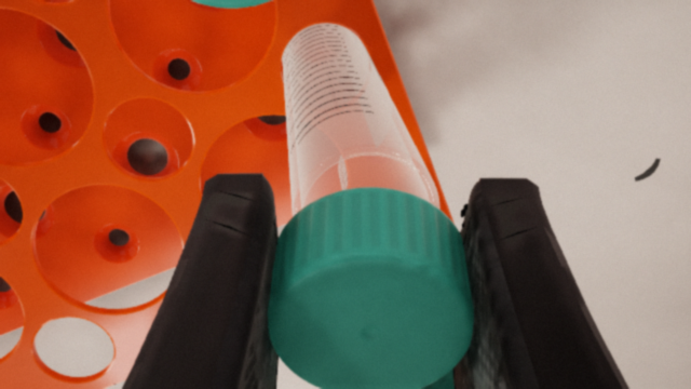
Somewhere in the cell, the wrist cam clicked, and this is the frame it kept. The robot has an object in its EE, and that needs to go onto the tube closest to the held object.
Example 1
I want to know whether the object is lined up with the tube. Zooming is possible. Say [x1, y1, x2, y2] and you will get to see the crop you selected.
[250, 19, 620, 389]
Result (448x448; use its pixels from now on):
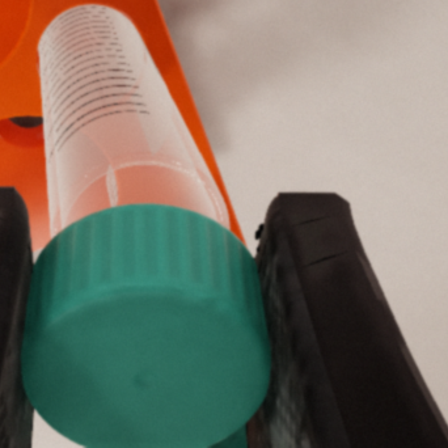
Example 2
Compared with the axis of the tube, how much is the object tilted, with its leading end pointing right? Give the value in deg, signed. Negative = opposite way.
8
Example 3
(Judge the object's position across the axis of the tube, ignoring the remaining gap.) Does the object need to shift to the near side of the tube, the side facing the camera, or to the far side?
near
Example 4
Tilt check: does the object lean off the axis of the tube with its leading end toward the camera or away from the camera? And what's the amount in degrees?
Toward, 10 degrees
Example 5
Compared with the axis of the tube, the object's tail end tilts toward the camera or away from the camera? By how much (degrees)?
Away, 10 degrees
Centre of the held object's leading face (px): (144, 295)
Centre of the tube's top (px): (141, 237)
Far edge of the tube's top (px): (160, 312)
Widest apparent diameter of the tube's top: 181 px
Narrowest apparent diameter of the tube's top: 160 px
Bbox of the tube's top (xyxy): [50, 152, 229, 315]
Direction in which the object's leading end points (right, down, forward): [0.01, -0.59, 0.81]
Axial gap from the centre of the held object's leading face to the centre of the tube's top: 2.5 mm
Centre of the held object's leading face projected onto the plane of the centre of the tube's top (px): (141, 282)
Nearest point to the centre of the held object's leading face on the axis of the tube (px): (144, 249)
